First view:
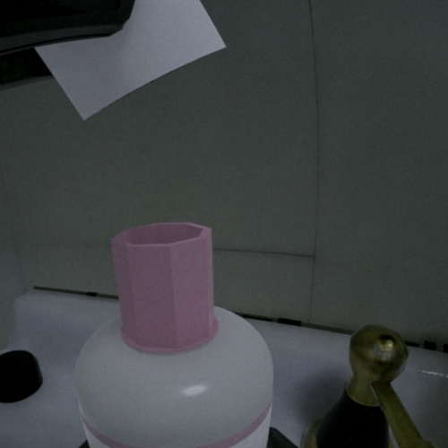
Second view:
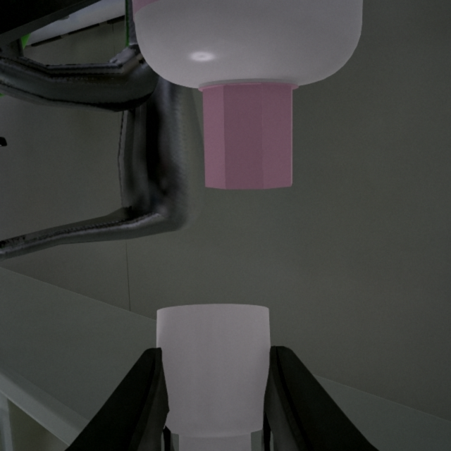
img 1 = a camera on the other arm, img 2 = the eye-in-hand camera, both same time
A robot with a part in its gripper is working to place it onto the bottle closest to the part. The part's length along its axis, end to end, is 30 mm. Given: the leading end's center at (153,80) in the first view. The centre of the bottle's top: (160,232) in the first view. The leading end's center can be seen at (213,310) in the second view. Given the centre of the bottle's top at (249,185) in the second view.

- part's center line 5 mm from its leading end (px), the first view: (136,53)
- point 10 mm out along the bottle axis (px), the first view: (155,179)
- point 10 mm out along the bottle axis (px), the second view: (250,232)
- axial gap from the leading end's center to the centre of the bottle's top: 26.3 mm
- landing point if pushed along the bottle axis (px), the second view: (209,187)
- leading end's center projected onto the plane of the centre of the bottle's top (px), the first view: (167,244)
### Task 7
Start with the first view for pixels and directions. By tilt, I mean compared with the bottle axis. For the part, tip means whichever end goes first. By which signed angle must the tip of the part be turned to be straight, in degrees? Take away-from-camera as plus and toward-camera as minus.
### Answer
-9°
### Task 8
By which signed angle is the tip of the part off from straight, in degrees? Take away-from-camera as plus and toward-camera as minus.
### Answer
+9°
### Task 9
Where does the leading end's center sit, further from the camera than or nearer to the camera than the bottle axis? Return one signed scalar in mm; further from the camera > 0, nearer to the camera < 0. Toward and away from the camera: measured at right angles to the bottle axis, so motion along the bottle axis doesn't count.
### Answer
-8.5
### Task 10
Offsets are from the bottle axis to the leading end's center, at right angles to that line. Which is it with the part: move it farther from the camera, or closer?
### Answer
Move it farther from the camera, 8.5 mm.
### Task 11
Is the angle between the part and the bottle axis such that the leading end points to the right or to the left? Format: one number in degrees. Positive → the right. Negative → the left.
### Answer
24
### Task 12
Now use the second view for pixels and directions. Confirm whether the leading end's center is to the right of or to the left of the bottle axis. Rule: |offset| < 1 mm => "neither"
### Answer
left
